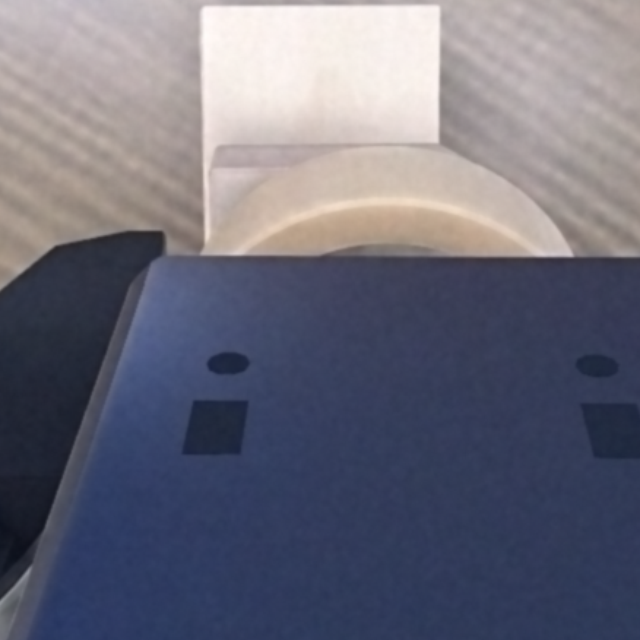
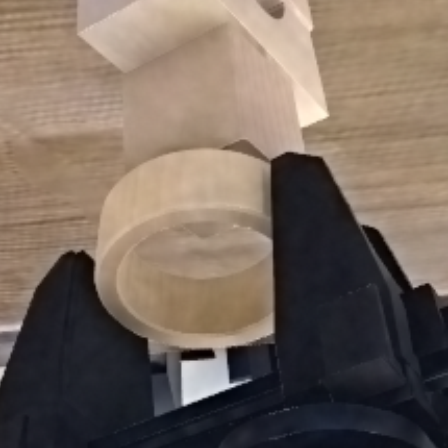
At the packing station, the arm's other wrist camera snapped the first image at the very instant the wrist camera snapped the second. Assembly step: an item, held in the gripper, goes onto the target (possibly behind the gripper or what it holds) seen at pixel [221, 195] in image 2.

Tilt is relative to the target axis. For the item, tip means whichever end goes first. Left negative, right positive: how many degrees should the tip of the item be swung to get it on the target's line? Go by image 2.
-2°
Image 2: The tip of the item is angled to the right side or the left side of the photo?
It is angled to the right side.
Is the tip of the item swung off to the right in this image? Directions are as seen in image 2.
Yes.
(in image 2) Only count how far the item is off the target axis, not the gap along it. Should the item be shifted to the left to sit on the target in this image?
No
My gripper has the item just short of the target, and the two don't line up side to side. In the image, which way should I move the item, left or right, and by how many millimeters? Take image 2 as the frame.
Right, 4.3 mm
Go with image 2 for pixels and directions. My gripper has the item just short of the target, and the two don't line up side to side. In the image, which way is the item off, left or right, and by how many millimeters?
Left, 4.3 mm
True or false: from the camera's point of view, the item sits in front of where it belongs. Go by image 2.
True
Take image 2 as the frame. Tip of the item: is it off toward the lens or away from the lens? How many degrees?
Away from the lens, 14°
